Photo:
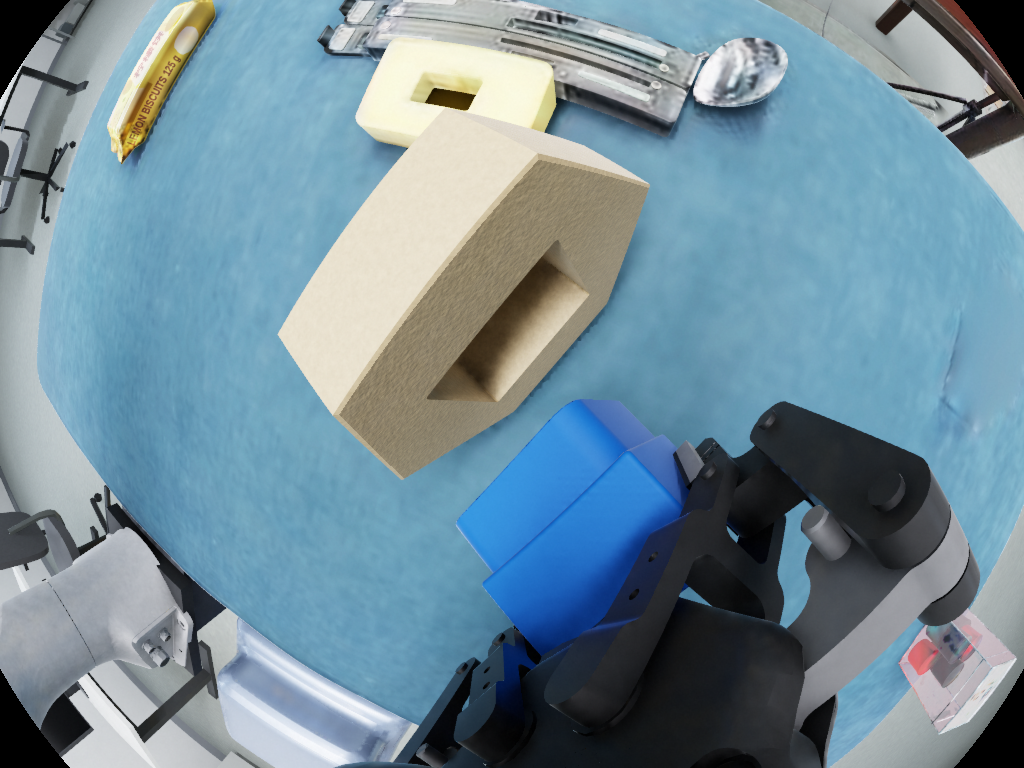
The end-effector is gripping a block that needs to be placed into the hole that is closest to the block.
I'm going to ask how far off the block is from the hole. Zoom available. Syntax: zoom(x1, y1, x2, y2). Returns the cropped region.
zoom(220, 120, 690, 590)
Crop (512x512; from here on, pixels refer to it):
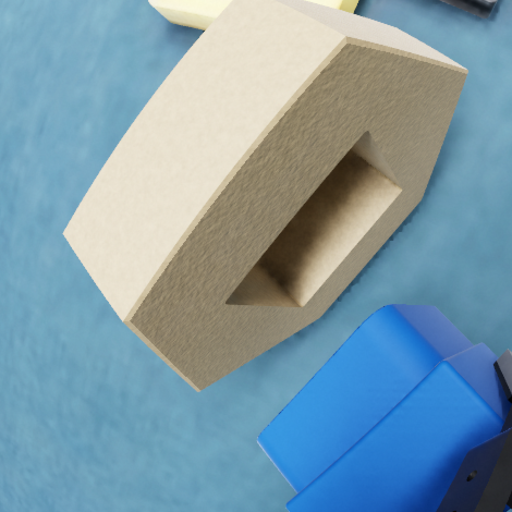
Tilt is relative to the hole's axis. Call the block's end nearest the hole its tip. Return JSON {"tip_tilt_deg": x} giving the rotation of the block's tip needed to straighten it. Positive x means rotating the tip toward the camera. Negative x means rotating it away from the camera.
{"tip_tilt_deg": 7}
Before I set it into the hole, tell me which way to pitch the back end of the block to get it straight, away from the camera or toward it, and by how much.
Away from the camera by 7°
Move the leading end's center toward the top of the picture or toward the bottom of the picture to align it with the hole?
up
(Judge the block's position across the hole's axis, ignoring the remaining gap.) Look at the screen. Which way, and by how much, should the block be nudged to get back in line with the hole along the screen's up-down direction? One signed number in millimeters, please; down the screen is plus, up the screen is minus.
-27 mm
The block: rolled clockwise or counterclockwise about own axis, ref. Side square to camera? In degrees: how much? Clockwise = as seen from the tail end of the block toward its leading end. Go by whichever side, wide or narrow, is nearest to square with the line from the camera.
counterclockwise, 23°
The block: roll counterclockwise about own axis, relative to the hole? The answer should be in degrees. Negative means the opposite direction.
7
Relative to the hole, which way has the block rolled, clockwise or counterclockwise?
counterclockwise
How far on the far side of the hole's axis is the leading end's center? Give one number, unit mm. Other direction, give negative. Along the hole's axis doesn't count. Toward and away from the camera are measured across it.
-3
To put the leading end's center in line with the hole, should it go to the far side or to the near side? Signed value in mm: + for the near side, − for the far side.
-3
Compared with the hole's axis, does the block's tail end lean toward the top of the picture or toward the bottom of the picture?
down
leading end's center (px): [353, 370]
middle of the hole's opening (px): [328, 236]
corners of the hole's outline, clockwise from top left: [367, 129], [402, 190], [302, 307], [223, 304]
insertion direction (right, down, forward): [-0.70, -0.66, 0.28]
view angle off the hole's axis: 70°
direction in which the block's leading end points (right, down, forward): [-0.62, -0.68, 0.39]
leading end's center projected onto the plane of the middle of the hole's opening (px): [272, 290]
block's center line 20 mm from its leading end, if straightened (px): [398, 413]
